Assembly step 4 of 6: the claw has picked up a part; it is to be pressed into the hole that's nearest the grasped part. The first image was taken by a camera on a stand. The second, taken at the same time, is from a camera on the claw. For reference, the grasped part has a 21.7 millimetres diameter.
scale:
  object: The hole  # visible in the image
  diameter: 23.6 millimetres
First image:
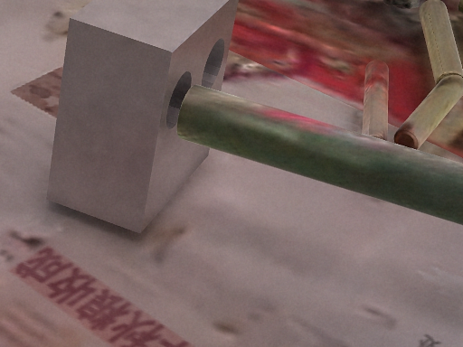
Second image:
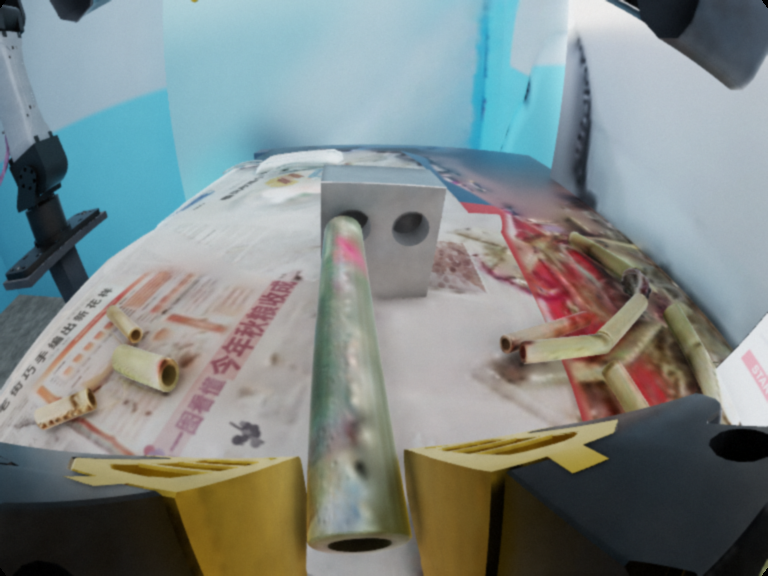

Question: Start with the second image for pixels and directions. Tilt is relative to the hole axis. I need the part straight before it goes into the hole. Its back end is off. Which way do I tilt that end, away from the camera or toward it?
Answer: Away from the camera.
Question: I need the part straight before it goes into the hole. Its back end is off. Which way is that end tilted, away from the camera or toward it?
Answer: Toward the camera.
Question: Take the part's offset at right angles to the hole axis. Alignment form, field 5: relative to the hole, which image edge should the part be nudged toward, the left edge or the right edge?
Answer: Right edge
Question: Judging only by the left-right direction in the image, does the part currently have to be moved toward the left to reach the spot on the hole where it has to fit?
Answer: No
